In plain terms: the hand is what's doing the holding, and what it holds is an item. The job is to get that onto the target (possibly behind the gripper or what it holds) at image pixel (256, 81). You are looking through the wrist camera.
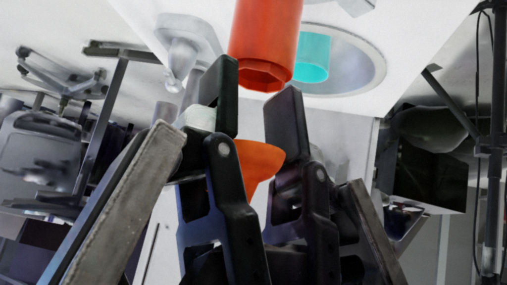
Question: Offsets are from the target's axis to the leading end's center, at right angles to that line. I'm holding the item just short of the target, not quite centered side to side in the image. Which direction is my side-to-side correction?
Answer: Leftward.
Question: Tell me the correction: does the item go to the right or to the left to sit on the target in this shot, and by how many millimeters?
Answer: To the left, 1.4 millimeters
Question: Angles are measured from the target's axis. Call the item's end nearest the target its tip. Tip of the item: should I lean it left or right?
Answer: Right.
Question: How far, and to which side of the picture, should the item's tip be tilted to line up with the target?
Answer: 5.2° to the right
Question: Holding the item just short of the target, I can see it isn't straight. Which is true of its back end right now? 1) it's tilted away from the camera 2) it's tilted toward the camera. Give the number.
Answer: 2
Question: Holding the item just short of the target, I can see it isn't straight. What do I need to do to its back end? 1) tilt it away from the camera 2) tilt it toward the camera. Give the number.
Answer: 1
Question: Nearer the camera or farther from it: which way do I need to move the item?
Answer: Farther from it.
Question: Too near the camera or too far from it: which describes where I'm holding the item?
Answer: Too near the camera.
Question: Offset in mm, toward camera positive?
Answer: 12.6 mm
